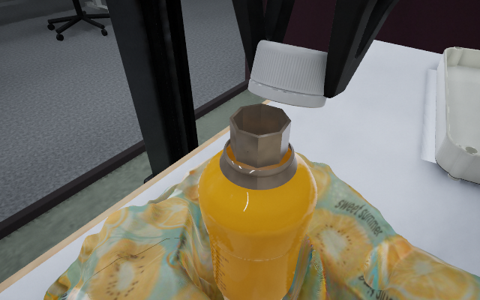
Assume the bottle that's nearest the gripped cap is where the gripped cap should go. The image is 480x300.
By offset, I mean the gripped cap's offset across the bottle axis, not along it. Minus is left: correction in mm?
-9.7 mm
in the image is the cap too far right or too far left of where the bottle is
too far right
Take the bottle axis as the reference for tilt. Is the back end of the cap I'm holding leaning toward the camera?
No.
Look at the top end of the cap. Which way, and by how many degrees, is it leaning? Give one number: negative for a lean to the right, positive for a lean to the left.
-8°
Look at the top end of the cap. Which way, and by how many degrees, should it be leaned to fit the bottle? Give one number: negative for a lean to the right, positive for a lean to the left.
+8°
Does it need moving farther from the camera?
No.
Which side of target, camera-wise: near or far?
Far.
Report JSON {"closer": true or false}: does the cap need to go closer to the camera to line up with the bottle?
{"closer": true}
